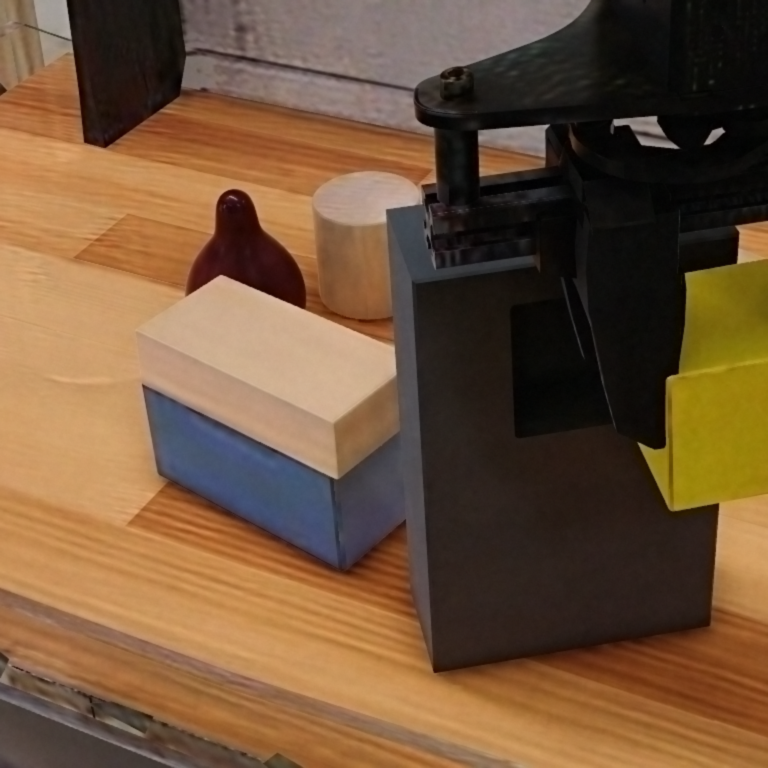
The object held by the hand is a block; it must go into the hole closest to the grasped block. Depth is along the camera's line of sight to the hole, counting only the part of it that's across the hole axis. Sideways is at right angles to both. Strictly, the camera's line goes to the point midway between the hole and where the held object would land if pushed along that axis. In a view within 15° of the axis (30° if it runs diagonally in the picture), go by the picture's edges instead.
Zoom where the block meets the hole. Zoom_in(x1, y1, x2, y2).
zoom_in(358, 120, 768, 530)
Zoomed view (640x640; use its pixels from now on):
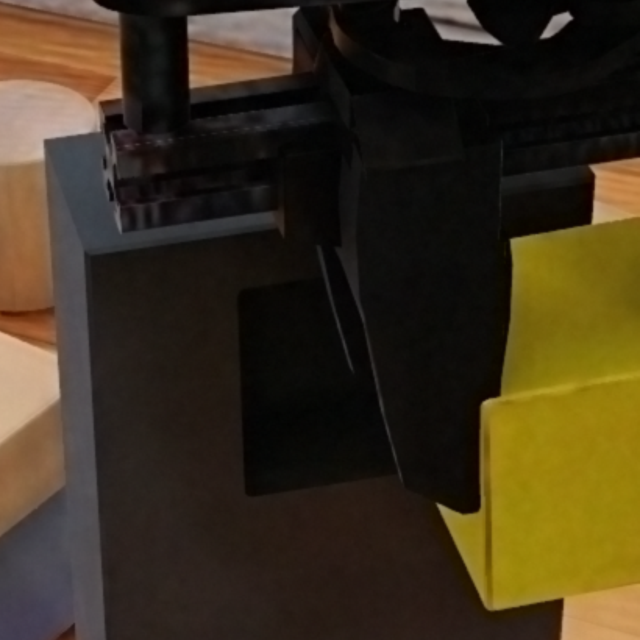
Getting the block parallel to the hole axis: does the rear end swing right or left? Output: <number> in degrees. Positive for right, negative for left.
1
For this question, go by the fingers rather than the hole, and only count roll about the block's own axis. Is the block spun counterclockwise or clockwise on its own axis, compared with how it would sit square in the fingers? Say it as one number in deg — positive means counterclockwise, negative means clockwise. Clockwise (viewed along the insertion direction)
2
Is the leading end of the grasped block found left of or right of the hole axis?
right
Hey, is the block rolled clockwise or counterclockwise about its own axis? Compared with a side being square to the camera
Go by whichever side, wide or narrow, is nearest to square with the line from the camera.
clockwise
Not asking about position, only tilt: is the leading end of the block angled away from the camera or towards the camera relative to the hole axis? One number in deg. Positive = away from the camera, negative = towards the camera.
0
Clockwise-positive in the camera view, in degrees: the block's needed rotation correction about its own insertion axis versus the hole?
2°
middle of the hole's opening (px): (357, 379)
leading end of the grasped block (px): (523, 339)
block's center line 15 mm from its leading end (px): (565, 414)
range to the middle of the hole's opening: 32.0 cm
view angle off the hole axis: 38°
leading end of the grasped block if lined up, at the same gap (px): (366, 399)
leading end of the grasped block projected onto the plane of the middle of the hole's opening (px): (511, 320)
